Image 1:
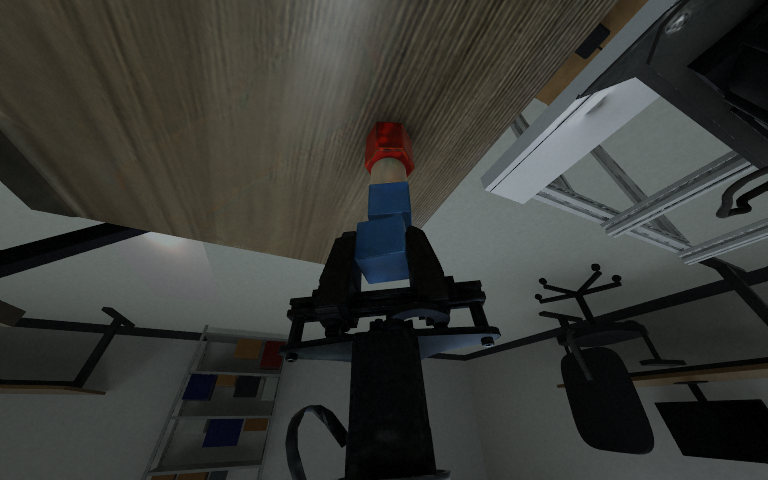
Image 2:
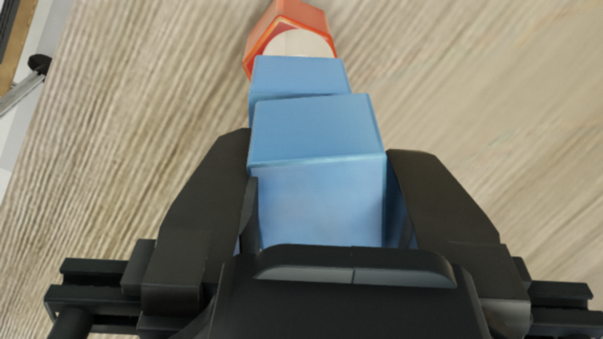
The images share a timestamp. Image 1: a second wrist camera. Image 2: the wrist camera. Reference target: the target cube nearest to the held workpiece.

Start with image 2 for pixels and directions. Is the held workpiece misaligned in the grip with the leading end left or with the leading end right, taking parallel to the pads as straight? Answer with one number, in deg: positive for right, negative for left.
-2
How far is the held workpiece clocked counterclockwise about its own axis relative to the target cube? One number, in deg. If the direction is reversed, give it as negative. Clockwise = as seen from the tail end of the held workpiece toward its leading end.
7
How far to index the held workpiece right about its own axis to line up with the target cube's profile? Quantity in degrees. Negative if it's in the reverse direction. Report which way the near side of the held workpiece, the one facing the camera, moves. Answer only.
7
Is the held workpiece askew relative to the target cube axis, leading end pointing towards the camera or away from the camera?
Towards
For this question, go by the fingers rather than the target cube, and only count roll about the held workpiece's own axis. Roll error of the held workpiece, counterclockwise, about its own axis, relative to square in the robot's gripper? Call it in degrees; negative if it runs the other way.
7
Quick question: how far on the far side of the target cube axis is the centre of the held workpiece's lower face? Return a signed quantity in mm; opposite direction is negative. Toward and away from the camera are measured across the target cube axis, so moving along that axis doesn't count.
-0.4
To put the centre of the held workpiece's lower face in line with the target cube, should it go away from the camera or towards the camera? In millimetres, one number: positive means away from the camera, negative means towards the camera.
0.4
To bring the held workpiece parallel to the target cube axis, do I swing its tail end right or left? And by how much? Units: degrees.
Right, 1 degree
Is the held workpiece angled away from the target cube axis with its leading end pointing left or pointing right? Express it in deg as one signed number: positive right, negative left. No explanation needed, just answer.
1
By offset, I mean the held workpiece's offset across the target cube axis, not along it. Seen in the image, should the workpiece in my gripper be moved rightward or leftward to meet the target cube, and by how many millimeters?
Leftward, 4.7 mm
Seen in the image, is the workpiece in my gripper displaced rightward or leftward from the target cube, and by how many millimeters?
Rightward, 4.7 mm
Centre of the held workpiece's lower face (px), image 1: [384, 233]
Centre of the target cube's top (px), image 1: [390, 228]
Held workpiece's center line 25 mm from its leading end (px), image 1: [385, 264]
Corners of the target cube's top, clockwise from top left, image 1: [366, 215], [411, 211], [412, 239], [373, 241]
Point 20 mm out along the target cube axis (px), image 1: [391, 252]
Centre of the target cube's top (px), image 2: [299, 140]
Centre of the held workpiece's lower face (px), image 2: [316, 144]
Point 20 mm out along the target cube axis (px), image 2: [300, 179]
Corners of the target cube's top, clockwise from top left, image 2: [247, 89], [355, 93], [344, 185], [248, 182]
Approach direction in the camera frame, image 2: [-0.02, -0.53, 0.85]
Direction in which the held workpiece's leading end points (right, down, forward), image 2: [-0.01, -0.59, 0.81]
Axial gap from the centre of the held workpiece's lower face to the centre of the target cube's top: 3.7 mm
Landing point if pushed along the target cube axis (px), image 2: [315, 138]
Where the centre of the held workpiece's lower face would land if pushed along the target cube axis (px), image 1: [384, 229]
